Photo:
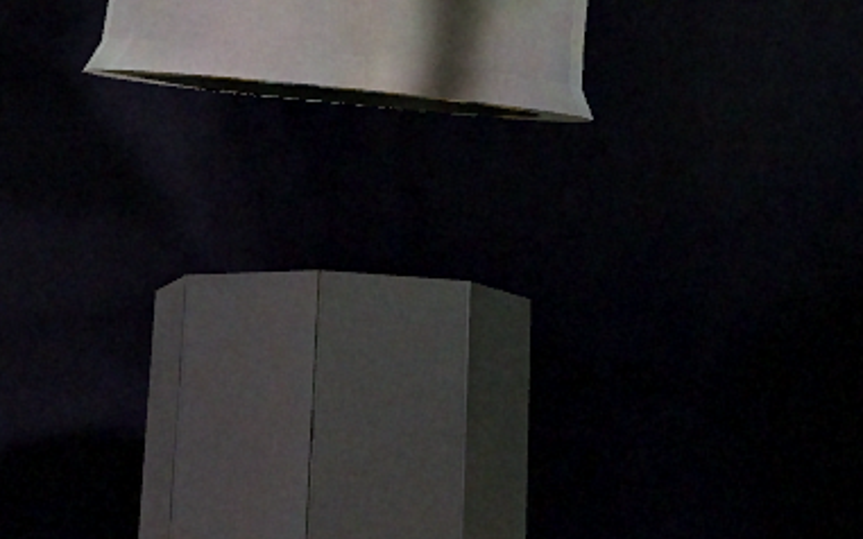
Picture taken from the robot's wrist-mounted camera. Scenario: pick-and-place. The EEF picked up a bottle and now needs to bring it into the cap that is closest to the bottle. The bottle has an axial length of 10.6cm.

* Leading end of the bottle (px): [342, 292]
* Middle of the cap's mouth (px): [341, 96]
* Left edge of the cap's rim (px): [137, 76]
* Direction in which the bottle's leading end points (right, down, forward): [0.02, -0.96, 0.27]
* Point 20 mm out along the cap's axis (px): [297, 534]
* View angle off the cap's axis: 88.1°

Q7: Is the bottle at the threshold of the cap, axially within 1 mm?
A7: No
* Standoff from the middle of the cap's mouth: 9.0 mm
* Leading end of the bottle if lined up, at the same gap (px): [322, 292]
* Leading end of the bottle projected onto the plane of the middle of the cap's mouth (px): [362, 99]

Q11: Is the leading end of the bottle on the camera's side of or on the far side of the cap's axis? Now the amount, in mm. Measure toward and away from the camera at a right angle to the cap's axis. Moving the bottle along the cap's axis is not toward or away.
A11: Unclear from this view: probably between 3.0 mm to the camera's side and 11.0 mm to the far side. A closer look or another angle would help.

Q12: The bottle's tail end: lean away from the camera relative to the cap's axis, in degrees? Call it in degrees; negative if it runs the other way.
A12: -10.9

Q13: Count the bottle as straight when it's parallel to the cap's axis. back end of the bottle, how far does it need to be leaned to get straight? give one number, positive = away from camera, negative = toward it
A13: +10.9°

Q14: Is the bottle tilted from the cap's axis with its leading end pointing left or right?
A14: Left

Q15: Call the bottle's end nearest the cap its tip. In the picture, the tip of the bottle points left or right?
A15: left
